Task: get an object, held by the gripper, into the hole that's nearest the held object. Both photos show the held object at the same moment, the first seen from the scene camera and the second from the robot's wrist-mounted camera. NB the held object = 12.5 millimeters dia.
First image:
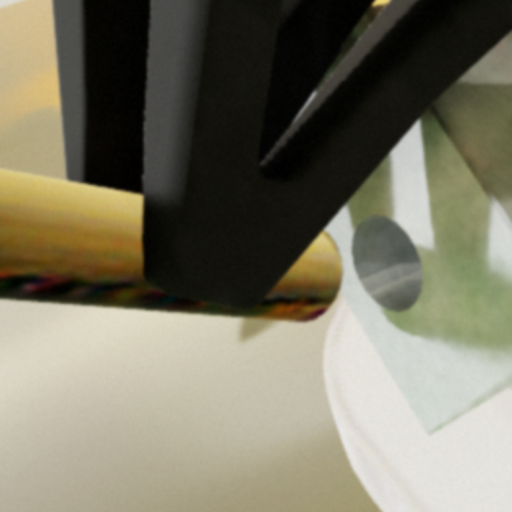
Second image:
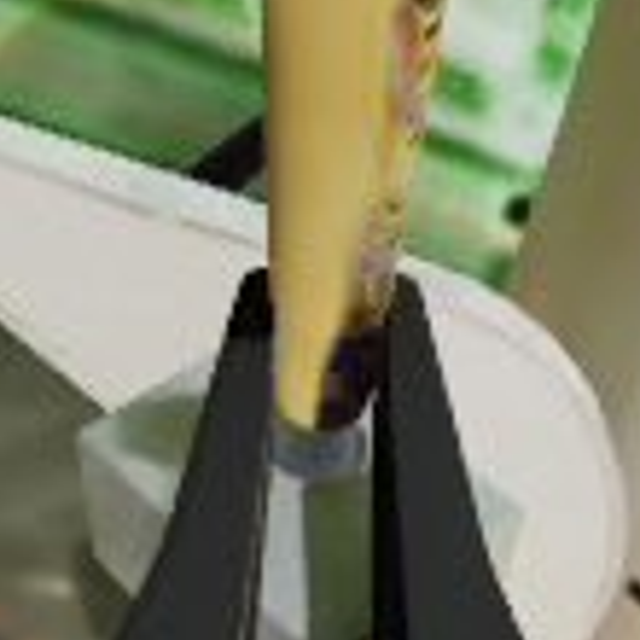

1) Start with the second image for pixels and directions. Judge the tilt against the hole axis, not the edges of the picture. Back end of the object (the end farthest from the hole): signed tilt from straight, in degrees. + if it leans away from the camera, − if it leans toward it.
-24°

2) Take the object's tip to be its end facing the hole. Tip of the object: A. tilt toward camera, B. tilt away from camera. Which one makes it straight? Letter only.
A

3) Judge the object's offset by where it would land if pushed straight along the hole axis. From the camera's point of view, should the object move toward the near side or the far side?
Toward the far side.

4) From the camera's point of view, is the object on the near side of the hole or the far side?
The near side.

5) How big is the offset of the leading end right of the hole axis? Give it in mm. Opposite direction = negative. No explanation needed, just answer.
0.3

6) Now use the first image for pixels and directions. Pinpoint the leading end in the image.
(311, 274)

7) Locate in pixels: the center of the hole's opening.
(386, 263)

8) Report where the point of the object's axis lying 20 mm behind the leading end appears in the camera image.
(188, 258)

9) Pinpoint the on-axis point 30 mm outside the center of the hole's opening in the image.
(207, 337)

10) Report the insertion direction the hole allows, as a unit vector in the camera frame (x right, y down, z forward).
[0.66, -0.25, 0.71]

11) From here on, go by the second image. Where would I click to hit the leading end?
(322, 387)

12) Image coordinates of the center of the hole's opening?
(316, 441)

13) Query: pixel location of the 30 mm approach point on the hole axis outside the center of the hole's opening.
(329, 272)

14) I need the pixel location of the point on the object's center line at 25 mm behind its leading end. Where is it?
(329, 306)

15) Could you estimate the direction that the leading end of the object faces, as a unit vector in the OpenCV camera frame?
[0.02, 0.39, 0.92]

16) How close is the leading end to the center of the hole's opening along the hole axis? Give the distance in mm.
13.4 mm

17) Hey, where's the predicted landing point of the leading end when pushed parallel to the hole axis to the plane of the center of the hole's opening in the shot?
(317, 457)

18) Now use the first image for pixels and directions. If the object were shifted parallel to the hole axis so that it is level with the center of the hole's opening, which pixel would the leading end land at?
(384, 245)

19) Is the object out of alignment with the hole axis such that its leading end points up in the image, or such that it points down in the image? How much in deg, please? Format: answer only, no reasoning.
20° down

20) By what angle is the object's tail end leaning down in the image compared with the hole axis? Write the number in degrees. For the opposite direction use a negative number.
-20
